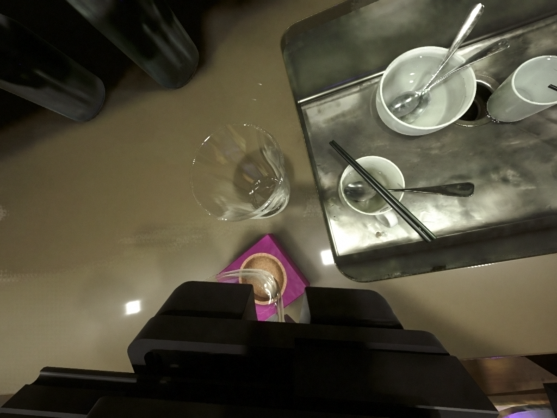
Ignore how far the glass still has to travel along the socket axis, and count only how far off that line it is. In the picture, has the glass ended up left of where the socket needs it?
No
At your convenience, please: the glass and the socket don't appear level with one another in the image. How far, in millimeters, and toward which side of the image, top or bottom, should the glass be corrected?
Toward the top, 4 mm
